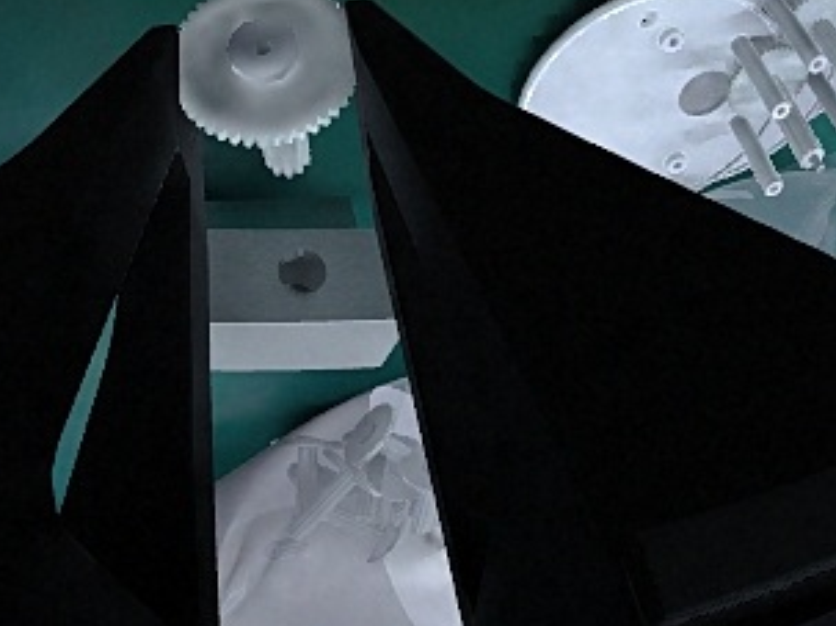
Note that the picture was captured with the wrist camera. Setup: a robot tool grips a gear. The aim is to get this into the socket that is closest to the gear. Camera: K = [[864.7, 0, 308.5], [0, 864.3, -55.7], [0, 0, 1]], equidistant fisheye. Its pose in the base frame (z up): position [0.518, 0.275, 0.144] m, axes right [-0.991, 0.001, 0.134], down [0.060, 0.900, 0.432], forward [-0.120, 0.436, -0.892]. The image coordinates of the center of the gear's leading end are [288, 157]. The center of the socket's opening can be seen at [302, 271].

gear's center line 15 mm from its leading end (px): [275, 103]
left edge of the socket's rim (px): [277, 267]
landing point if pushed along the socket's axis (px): [273, 254]

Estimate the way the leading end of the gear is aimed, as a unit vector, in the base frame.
[-0.13, 0.91, -0.40]

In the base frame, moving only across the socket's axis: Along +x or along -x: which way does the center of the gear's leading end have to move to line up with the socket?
-x

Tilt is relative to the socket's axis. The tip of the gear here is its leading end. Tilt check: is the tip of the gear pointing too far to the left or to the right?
right

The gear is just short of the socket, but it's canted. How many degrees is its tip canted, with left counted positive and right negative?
-9°

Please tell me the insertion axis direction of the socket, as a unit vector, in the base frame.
[0.04, 0.93, -0.37]

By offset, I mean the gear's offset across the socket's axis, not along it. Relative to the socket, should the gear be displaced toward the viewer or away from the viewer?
Toward the viewer

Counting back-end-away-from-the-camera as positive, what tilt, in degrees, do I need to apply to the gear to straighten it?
5 degrees
